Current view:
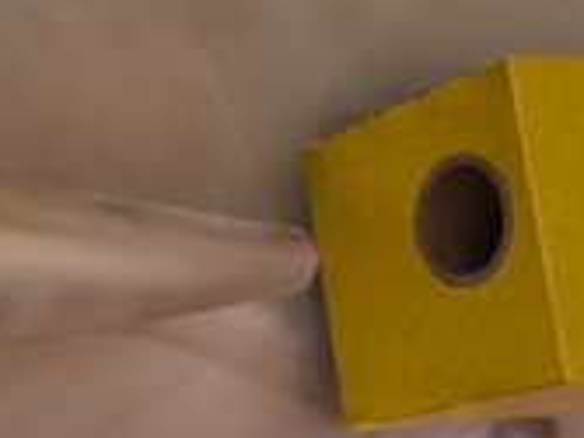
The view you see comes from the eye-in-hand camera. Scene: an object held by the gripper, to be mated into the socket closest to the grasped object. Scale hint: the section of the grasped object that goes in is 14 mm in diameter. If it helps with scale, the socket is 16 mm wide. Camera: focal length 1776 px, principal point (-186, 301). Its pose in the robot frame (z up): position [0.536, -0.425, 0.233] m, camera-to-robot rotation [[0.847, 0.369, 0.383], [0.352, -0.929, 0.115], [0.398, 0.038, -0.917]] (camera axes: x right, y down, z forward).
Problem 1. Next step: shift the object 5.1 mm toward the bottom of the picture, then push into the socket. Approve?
No. That move goes the wrong way. Shift the object 5.1 mm toward the top of the picture. Then push it straight in.
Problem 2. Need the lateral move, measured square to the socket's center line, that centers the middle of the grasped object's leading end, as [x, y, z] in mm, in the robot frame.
[-2.0, 4.7, 0.1]
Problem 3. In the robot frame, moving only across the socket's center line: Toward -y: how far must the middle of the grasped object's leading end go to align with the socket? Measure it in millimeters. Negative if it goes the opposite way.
-4.7
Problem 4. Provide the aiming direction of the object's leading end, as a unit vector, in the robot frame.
[0.92, 0.39, 0.02]
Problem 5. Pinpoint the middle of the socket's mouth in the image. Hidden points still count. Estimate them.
(461, 220)
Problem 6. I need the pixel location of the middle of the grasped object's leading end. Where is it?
(308, 259)
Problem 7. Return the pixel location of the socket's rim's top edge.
(461, 164)
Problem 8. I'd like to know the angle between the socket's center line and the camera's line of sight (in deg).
47
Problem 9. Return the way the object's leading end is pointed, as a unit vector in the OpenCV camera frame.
[0.93, -0.02, 0.38]
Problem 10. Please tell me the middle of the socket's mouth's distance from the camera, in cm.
27.2 cm
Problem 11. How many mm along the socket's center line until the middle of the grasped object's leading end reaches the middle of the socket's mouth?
27.2 mm
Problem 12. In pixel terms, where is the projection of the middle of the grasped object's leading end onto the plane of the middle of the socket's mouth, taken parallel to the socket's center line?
(461, 256)
